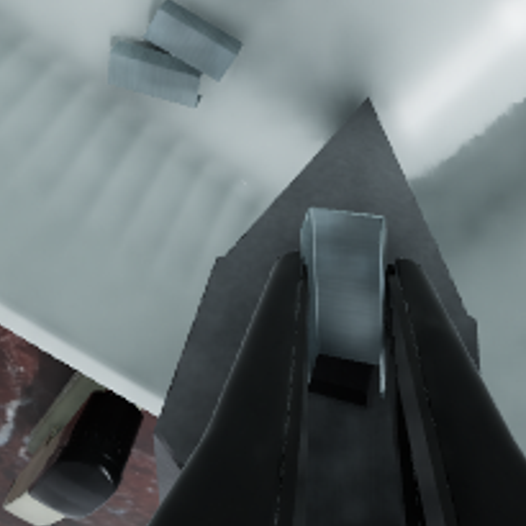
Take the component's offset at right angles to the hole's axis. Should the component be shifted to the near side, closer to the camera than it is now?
No

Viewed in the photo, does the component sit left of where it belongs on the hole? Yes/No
No

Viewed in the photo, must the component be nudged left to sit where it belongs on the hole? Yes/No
Yes

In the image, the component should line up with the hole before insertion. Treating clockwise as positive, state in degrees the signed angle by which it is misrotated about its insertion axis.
+3°

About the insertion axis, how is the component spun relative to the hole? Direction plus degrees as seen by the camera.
CW 3°

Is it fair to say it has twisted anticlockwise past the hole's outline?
No

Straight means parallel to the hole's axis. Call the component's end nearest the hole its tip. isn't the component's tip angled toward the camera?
yes

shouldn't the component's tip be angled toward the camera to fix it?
no

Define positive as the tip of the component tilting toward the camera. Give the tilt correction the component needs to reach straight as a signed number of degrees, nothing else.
-13

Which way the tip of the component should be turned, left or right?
It should be turned to the left.

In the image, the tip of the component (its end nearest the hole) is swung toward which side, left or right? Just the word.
right

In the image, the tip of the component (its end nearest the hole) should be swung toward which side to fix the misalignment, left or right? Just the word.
left
